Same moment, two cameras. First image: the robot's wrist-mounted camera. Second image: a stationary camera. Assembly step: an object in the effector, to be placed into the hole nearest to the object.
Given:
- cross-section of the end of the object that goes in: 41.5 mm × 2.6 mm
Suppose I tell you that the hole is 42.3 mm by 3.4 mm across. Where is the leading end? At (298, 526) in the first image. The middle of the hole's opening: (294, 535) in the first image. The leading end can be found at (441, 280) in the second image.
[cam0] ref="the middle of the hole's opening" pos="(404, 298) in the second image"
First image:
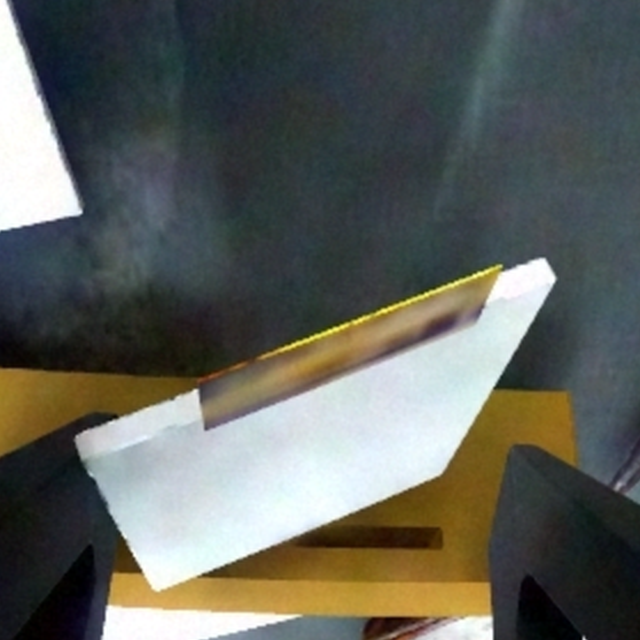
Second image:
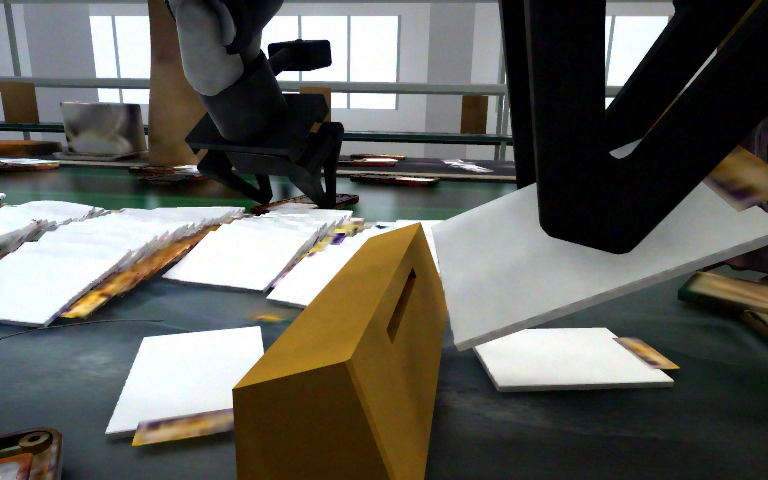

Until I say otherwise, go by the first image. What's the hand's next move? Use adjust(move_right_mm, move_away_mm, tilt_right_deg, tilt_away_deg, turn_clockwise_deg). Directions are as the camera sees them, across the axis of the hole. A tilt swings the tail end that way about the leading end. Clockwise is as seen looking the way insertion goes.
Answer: adjust(-0.2, 1.9, -1, 6, 24)
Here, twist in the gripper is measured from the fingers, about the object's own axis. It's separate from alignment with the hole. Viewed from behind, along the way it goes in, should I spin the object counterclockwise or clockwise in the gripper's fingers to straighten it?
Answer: clockwise
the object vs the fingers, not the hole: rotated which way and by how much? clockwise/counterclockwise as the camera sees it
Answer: counterclockwise, 27°
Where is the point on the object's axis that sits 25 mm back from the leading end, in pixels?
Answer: (310, 474)
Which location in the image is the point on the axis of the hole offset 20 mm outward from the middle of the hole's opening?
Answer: (304, 484)
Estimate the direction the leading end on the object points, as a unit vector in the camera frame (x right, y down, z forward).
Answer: [-0.09, 0.44, 0.89]
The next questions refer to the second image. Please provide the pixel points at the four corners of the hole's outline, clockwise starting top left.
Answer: (412, 266), (416, 277), (391, 345), (386, 329)
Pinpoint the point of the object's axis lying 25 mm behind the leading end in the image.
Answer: (549, 238)
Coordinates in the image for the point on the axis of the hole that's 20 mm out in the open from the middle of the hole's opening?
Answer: (488, 275)
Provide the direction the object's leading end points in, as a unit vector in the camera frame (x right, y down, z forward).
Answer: [-0.89, 0.38, 0.25]
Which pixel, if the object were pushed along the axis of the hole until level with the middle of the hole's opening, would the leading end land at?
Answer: (401, 291)
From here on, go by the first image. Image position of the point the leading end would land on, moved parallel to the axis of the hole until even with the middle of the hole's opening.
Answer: (294, 547)
